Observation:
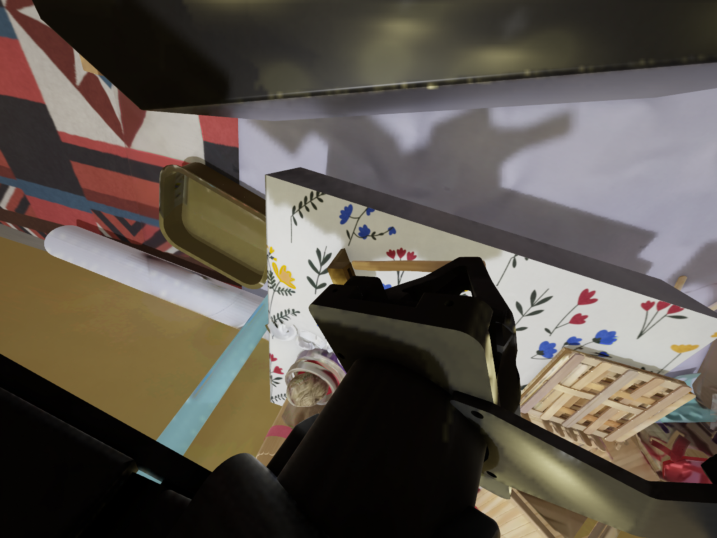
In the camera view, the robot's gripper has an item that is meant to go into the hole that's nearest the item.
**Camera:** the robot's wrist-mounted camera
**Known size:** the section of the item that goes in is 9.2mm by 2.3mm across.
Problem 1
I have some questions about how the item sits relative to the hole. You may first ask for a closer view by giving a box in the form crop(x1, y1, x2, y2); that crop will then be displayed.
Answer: crop(310, 230, 410, 330)
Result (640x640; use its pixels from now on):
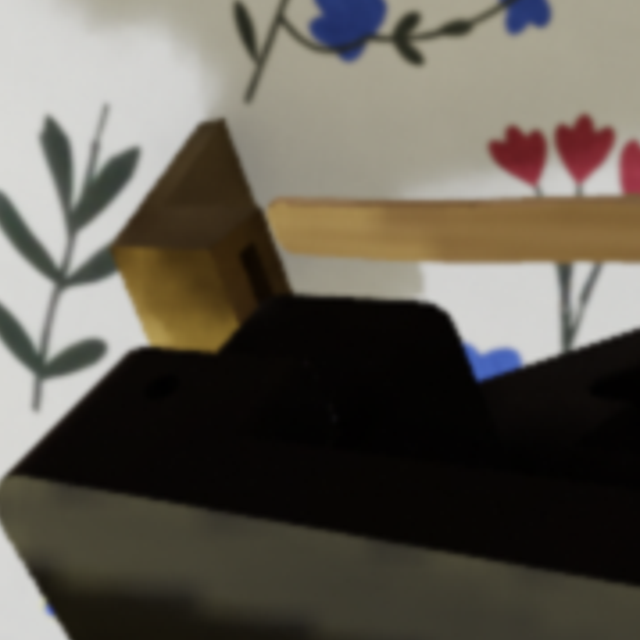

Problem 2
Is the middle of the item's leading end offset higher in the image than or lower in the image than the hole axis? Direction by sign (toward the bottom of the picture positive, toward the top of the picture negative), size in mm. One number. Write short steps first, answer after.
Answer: Leading end at [275, 226], hole at [257, 278]
Gap along the axis ≈ 5.1 mm
Pushed straight in, it lands at [250, 225]
Its miss has a component of 52.0 px toward the top of the picture
Scale that way ≈ 6.66 px/mm
Offset = 52.0 / 6.66 = 7.8 mm
Answer: -7.8

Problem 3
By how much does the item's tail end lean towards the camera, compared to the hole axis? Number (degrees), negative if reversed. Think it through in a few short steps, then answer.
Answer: Leading end at [275, 226]
50 mm back along its center line: [573, 228]
If it were straight, that would be at [572, 229]
The difference has a component of 1.7 px further from the camera
At about 4.06 px/mm, that's 1.7 / 4.06 = 0.4 mm
Its tail end leans asin(0.4 / 50) = 0° that way
Answer: 0

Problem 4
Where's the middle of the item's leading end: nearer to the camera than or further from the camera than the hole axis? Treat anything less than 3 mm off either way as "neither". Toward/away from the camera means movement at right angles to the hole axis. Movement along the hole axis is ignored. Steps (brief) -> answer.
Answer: Leading end at [275, 226], hole at [257, 278]
Gap along the axis ≈ 5.1 mm
Pushed straight in, it lands at [250, 225]
Its miss has a component of 8.8 px nearer to the camera
Scale that way ≈ 4.48 px/mm
Offset = 8.8 / 4.48 = 2.0 mm
Answer: neither
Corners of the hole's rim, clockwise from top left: [238, 253], [253, 240], [276, 301], [261, 314]
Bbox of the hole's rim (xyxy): [238, 240, 276, 314]
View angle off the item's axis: 49°
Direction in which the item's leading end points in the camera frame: [-0.77, -0.02, 0.64]
